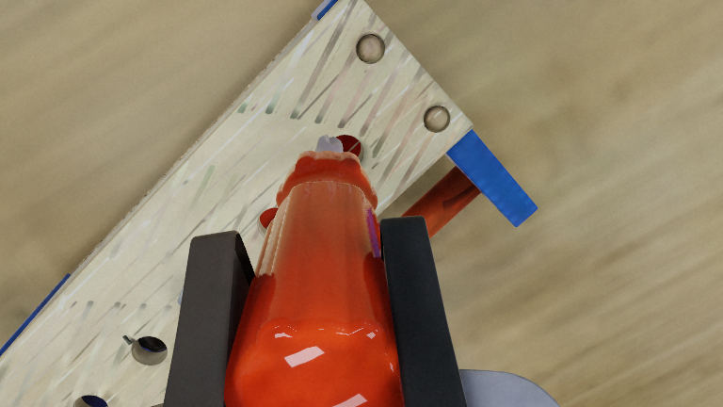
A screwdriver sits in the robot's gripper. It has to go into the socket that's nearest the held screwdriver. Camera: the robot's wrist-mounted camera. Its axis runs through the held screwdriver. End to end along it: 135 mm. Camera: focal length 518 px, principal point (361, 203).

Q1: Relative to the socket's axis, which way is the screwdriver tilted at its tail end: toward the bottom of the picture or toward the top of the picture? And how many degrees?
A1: 1 deg down

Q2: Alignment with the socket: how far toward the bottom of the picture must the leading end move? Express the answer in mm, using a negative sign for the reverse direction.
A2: 8.0

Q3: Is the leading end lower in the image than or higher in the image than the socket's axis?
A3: higher

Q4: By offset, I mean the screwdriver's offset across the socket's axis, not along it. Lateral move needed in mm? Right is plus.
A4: 6.8 mm

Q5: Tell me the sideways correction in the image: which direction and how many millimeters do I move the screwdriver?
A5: Right, 6.8 mm

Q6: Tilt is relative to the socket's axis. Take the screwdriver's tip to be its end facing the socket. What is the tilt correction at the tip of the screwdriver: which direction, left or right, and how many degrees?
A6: Left, 3°

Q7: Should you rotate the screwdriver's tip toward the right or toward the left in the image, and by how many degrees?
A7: Toward the left, 3°
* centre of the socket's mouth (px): (344, 153)
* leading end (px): (328, 140)
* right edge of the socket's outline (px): (363, 152)
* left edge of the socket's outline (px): (325, 153)
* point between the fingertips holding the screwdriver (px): (317, 264)
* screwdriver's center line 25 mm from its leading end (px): (328, 160)
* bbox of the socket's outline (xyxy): [325, 134, 363, 171]
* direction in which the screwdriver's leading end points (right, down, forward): [-0.06, -0.36, 0.93]
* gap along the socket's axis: 12.1 mm
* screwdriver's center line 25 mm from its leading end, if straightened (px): (332, 159)
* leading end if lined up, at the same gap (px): (347, 161)
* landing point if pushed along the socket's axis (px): (326, 133)
